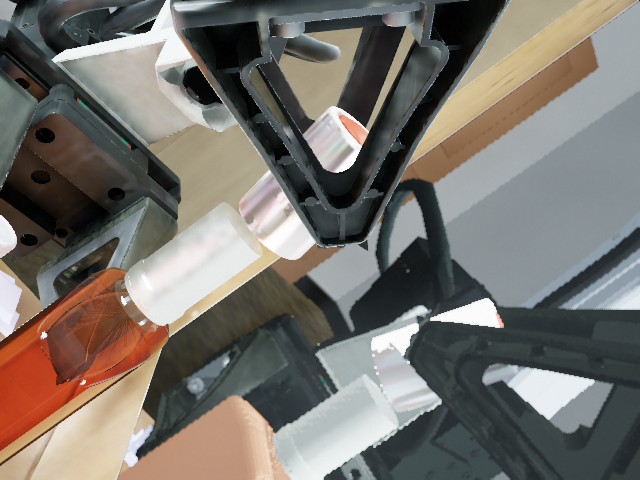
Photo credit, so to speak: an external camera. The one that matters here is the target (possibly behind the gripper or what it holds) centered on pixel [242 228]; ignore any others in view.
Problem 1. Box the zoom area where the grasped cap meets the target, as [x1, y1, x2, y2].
[170, 90, 430, 350]
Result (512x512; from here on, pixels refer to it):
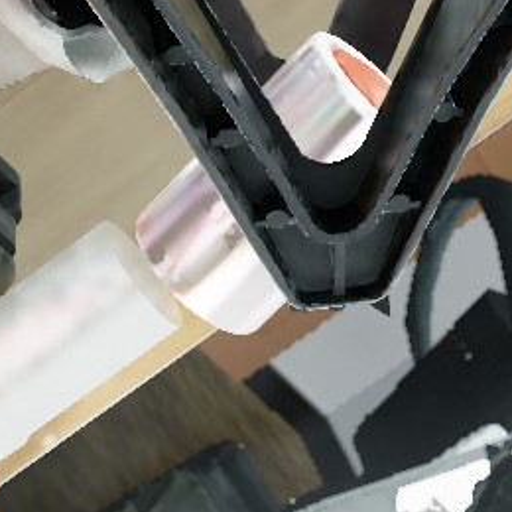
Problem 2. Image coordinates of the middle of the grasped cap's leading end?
(197, 272)
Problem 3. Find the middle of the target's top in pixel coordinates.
(143, 272)
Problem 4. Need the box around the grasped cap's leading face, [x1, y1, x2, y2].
[134, 212, 257, 335]
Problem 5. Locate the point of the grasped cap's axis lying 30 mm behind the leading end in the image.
(345, 124)
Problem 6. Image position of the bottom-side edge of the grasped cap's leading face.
(254, 331)
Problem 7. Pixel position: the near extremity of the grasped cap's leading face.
(173, 294)
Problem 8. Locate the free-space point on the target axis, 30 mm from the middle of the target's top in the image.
(318, 144)
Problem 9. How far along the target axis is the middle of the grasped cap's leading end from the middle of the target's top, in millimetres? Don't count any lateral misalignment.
6 mm
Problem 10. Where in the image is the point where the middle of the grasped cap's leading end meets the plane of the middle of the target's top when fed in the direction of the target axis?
(165, 296)
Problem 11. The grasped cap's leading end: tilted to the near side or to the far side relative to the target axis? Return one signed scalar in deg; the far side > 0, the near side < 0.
12
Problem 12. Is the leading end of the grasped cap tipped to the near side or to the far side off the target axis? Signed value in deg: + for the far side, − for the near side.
12
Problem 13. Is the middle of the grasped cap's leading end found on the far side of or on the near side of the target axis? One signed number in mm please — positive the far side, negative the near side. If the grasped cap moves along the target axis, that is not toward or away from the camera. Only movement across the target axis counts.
3
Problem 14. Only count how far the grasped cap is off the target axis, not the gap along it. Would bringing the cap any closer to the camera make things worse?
No
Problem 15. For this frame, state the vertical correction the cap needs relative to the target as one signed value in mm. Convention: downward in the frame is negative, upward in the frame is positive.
+4 mm
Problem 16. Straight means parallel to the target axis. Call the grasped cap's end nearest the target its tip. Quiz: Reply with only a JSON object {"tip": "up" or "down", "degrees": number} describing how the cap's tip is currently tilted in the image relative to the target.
{"tip": "down", "degrees": 8}
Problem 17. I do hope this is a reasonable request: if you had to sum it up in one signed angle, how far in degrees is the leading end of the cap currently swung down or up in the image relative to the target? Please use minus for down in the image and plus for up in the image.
-8°
